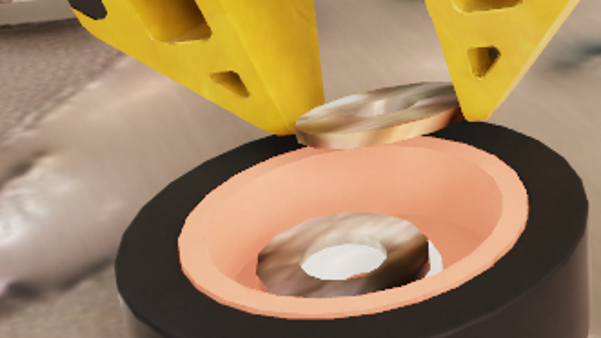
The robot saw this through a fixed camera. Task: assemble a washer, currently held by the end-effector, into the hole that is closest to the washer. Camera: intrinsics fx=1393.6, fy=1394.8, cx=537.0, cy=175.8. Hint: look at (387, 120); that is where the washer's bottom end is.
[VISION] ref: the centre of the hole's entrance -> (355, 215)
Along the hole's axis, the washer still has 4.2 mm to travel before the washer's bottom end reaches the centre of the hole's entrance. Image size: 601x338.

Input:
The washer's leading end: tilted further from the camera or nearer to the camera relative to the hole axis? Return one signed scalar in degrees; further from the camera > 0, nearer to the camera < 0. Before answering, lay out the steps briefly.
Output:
If it were straight, the washer would be seen about 63° from end-on
It's seen about 77° from end-on
Its upper end leans 77 - 63 = 14° further from the camera, so its leading end points nearer to the camera
So: -14

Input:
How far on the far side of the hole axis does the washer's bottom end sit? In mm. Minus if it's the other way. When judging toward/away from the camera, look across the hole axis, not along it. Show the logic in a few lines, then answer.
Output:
Leading end at (387, 120), hole at (355, 215)
Gap along the axis ≈ 4.2 mm
Pushed straight in, it lands at (390, 143)
Its miss has a component of 67.5 px further from the camera
Scale that way ≈ 3.07 px/mm
Offset = 67.5 / 3.07 = 22.0 mm
So: 22.0

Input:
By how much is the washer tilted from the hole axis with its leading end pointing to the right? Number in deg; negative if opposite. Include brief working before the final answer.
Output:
Leading end at (387, 120)
10 mm back along its center line: (375, 61)
If it were straight, that would be at (381, 64)
The difference has a component of 5.8 px to the left
At about 6.26 px/mm, that's 5.8 / 6.26 = 0.9 mm
Its upper end leans asin(0.9 / 10) = 5° that way, so its leading end points to the right
So: 5

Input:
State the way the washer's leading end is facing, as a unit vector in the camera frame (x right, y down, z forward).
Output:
[0.17, 0.94, 0.29]

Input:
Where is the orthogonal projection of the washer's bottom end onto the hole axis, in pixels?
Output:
(352, 191)
